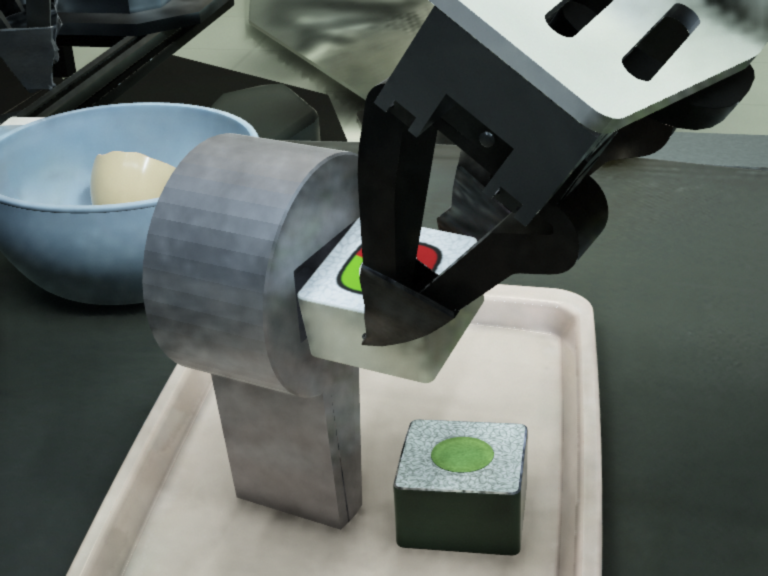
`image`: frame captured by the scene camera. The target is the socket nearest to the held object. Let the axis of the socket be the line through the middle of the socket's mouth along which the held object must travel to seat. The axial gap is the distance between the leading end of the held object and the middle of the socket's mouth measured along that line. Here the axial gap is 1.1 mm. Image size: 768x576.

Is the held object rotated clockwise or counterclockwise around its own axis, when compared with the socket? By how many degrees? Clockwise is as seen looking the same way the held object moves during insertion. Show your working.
Across its leading end, its midline runs from [327, 253] to [340, 312]
Matched to the socket, that would run from [331, 249] to [336, 317]
So it's rolled about 12° counterclockwise
Answer: 12 degrees counterclockwise
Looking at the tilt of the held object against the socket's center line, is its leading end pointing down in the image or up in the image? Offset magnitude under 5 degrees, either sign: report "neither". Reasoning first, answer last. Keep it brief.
Leading end at [334, 283]
10 mm back along its center line: [365, 290]
If it were straight, that would be at [365, 290]
The difference has a component of 0.2 px down in the image
At about 3.68 px/mm, that's 0.2 / 3.68 = 0.1 mm
Its back end leans asin(0.1 / 10) = 1° that way, so its leading end points up in the image
Answer: neither
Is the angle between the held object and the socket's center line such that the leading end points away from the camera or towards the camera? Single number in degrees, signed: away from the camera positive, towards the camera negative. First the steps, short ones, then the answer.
If it were straight, the held object would be seen about 62° from end-on
It's seen about 62° from end-on
Its back end leans 62 - 62 = 0°
Answer: 0
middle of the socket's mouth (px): [333, 276]
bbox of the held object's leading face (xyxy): [293, 214, 370, 355]
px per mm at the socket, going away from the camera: 1.7
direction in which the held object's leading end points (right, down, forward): [-0.88, -0.19, 0.43]
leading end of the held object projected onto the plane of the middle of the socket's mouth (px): [330, 283]
